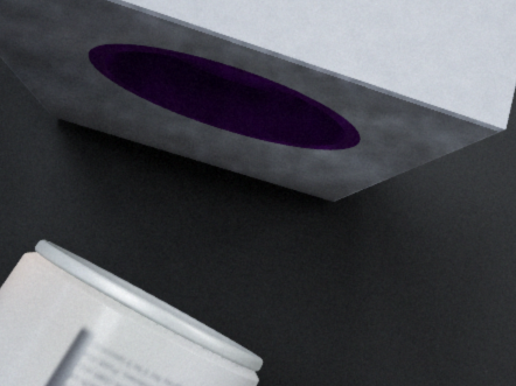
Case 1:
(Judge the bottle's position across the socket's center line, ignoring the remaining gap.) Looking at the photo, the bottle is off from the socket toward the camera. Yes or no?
Yes

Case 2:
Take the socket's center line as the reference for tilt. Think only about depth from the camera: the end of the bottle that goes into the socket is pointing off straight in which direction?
Away from the camera

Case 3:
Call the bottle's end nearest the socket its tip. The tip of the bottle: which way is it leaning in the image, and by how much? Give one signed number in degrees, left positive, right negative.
-13°

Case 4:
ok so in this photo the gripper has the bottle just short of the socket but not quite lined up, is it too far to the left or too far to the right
too far to the left

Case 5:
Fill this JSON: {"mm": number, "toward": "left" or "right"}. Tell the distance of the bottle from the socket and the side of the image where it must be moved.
{"mm": 1, "toward": "right"}
